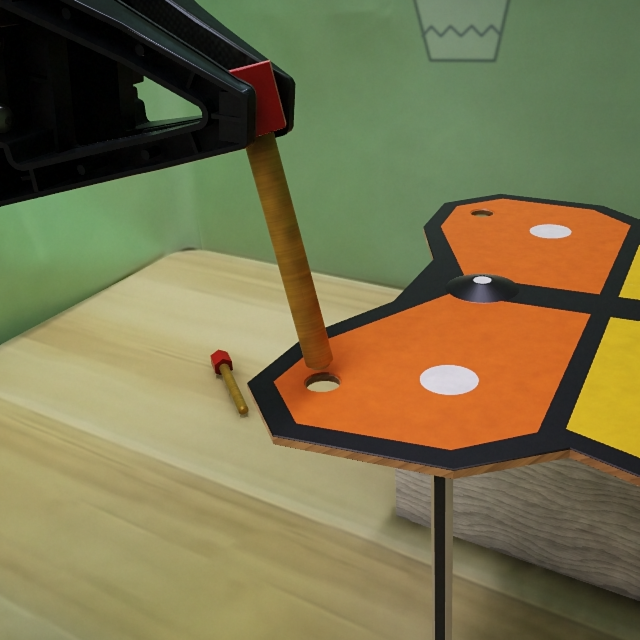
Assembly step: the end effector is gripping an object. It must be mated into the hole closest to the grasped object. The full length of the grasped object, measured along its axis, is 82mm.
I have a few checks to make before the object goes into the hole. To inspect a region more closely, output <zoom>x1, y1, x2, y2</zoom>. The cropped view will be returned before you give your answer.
<zoom>230, 260, 400, 430</zoom>
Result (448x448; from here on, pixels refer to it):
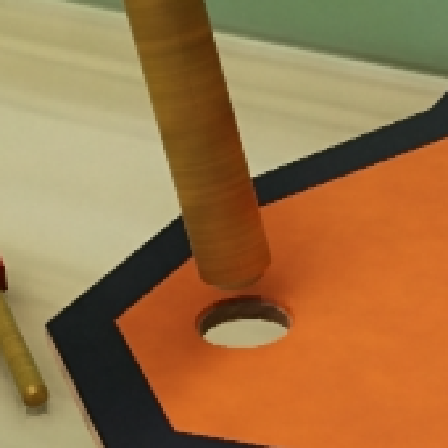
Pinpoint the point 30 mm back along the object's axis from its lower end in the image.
(167, 16)
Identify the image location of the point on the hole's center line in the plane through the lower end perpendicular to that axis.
(242, 290)
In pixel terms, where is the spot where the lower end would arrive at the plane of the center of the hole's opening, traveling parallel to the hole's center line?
(241, 310)
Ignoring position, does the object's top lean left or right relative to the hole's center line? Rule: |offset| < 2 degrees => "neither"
Left
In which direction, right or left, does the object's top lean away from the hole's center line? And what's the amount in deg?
Left, 10 degrees
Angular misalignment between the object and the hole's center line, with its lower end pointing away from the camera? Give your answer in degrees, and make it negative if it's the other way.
-6
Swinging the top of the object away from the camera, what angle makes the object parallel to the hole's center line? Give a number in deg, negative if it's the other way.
-6
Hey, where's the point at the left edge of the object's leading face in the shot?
(202, 288)
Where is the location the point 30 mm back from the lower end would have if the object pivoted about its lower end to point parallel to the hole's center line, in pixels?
(220, 18)
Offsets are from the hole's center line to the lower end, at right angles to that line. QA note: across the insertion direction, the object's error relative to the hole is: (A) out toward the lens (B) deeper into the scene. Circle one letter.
B
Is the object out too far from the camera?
Yes
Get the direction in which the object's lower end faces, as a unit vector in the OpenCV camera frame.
[0.24, 0.91, 0.34]
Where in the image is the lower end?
(239, 279)
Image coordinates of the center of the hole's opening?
(244, 321)
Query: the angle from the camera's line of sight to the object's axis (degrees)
67 degrees
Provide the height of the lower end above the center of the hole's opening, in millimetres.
3.8 mm
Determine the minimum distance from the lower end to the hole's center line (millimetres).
2.4 mm
